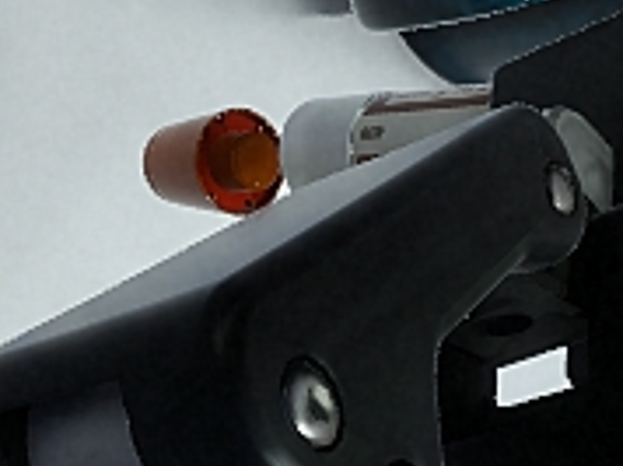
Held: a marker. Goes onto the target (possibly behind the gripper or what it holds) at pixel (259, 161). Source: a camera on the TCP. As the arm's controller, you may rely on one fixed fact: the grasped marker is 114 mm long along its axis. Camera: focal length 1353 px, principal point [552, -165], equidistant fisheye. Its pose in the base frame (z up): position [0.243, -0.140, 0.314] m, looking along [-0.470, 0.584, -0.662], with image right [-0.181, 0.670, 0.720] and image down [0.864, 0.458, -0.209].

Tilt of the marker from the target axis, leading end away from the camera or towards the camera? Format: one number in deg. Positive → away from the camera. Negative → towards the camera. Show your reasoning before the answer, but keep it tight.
If it were straight, the marker would be seen about 36° from end-on
It's seen about 41° from end-on
Its tail end leans 41 - 36 = 5° away from the camera, so its leading end points towards the camera
Answer: -5
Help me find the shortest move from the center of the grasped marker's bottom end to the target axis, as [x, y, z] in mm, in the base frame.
[0.5, 0.6, 0.0]
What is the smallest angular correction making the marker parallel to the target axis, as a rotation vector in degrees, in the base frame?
[4, 1, 0]
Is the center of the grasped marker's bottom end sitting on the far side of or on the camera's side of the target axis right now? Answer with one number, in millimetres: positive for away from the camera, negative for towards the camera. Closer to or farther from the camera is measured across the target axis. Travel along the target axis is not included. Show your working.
Leading end at [321, 154], target at [259, 161]
Gap along the axis ≈ 18.7 mm
Pushed straight on, it lands at [256, 157]
Its miss has a component of 1.9 px towards the camera
Scale that way ≈ 4.88 px/mm
Offset = 1.9 / 4.88 = 0.4 mm
Answer: -0.4
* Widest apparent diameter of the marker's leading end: 113 px
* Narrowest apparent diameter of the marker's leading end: 85 px
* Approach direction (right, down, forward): [-0.72, 0.21, 0.66]
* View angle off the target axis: 34°
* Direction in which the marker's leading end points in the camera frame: [-0.77, 0.20, 0.61]
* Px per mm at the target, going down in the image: 5.9
